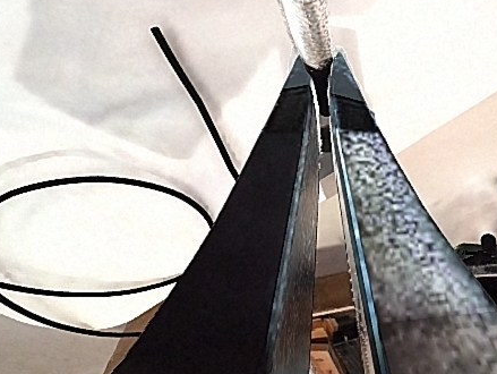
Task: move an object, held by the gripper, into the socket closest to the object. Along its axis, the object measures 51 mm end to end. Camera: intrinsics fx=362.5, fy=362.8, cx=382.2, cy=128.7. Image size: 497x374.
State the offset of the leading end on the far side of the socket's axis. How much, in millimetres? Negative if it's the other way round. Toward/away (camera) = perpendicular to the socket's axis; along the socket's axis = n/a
-5

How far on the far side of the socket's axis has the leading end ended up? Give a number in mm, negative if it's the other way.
-5

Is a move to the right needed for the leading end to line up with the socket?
No

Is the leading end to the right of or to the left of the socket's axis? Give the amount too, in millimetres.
2 mm right
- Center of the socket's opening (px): (326,138)
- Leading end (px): (326,109)
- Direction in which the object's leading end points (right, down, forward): [-0.03, 0.43, 0.90]
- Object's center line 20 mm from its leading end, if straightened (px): (317,66)
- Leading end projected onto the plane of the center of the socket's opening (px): (335,149)
